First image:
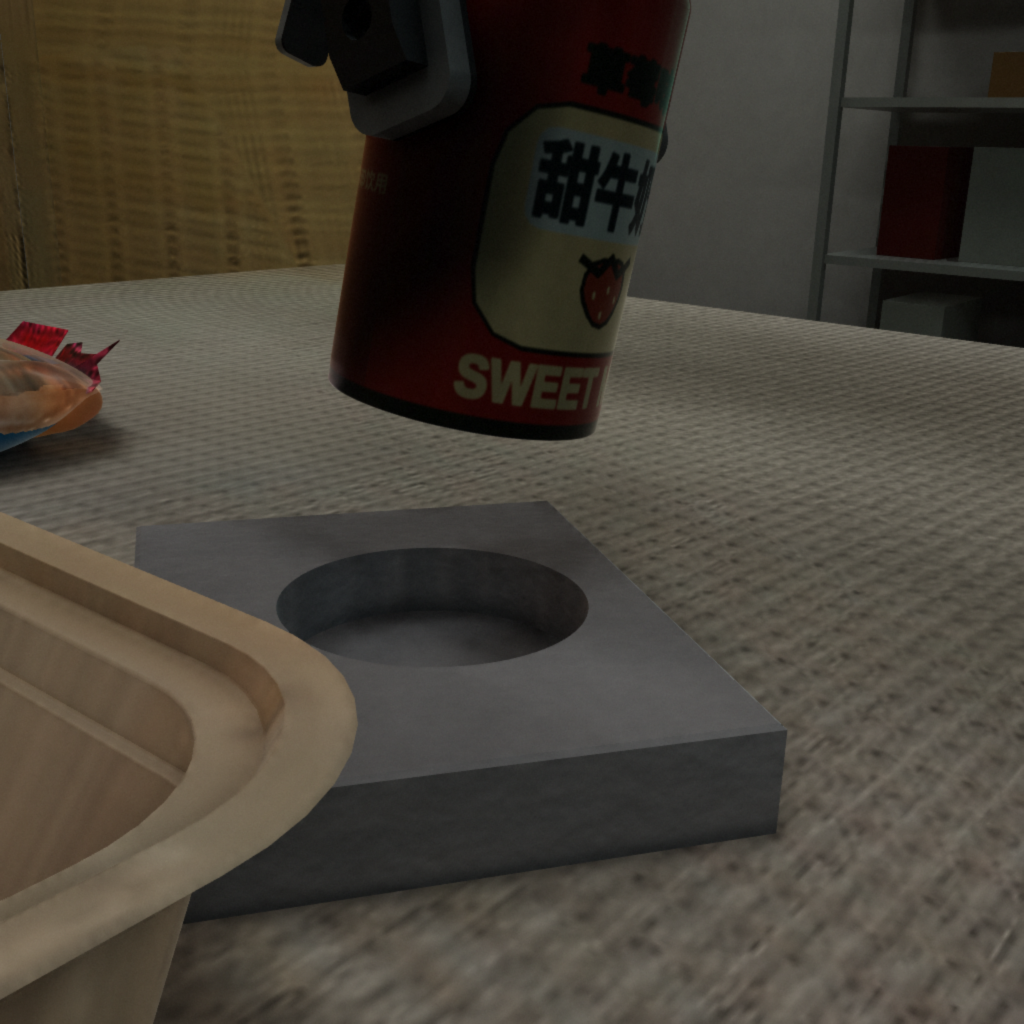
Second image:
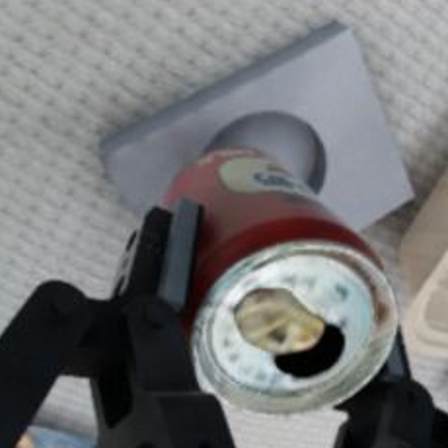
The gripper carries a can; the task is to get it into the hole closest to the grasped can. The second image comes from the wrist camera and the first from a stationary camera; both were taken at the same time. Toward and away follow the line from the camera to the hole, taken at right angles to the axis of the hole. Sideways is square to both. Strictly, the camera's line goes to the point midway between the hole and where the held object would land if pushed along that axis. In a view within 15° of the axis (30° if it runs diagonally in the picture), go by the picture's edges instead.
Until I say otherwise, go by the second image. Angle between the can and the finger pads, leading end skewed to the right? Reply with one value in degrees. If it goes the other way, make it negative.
0

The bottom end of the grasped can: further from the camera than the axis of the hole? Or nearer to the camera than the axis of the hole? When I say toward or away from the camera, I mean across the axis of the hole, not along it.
nearer

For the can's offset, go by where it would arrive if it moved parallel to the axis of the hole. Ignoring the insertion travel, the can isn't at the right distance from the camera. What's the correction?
Move it farther from the camera.

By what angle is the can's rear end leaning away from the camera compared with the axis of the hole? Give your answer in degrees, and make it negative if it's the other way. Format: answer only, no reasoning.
-10

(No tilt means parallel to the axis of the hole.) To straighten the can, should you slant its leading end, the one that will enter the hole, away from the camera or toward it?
toward
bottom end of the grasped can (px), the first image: (462, 403)
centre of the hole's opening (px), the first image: (433, 599)
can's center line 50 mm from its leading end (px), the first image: (514, 137)
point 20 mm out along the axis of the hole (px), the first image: (434, 496)
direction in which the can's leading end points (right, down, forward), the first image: [-0.20, 0.94, 0.27]
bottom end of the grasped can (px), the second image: (233, 215)
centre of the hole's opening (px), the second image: (263, 174)
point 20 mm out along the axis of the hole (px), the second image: (277, 195)
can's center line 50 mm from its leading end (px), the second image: (264, 272)
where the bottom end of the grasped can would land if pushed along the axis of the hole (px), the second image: (215, 177)
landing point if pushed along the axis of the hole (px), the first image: (460, 562)

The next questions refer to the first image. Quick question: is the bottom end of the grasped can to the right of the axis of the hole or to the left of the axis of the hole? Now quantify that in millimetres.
right, 5.1 mm

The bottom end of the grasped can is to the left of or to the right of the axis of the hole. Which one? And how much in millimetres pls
right, 5.1 mm

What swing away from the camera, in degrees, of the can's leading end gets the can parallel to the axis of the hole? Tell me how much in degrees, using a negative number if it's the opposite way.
1
